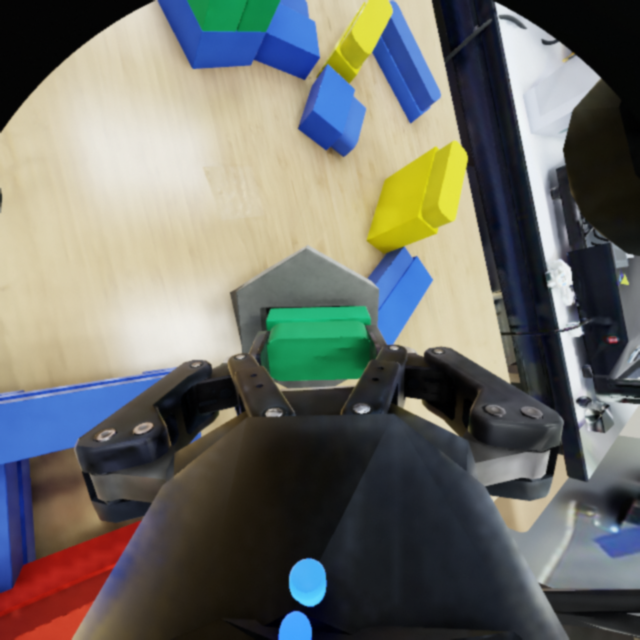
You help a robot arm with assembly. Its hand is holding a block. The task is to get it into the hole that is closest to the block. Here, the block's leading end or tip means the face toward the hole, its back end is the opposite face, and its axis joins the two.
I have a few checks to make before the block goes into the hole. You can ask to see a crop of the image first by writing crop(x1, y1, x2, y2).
crop(220, 220, 410, 410)
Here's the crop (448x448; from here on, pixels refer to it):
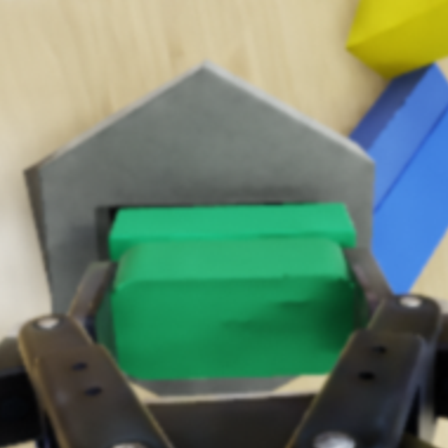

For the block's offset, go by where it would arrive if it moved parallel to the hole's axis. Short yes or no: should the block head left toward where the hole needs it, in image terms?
Yes

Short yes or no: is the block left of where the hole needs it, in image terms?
No

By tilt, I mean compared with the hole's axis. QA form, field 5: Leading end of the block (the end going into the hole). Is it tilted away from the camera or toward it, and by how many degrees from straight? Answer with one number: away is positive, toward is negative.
-7°

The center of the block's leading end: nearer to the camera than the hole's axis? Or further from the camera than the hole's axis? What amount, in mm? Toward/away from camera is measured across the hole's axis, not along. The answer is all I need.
Nearer, 3 mm

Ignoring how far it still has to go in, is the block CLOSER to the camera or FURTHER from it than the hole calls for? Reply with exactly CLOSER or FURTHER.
CLOSER

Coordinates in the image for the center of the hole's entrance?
[209, 259]

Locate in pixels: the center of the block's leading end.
[232, 256]

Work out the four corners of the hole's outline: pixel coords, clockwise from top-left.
[94, 206], [321, 201], [319, 309], [102, 313]

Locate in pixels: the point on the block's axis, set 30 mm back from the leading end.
[234, 309]

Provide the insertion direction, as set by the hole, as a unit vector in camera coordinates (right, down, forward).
[-0.01, -0.30, 0.95]

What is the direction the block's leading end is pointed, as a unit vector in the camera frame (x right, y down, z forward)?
[-0.02, -0.41, 0.91]

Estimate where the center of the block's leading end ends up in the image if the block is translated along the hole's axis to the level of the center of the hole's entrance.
[232, 249]

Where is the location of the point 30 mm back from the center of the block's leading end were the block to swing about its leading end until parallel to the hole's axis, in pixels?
[233, 296]
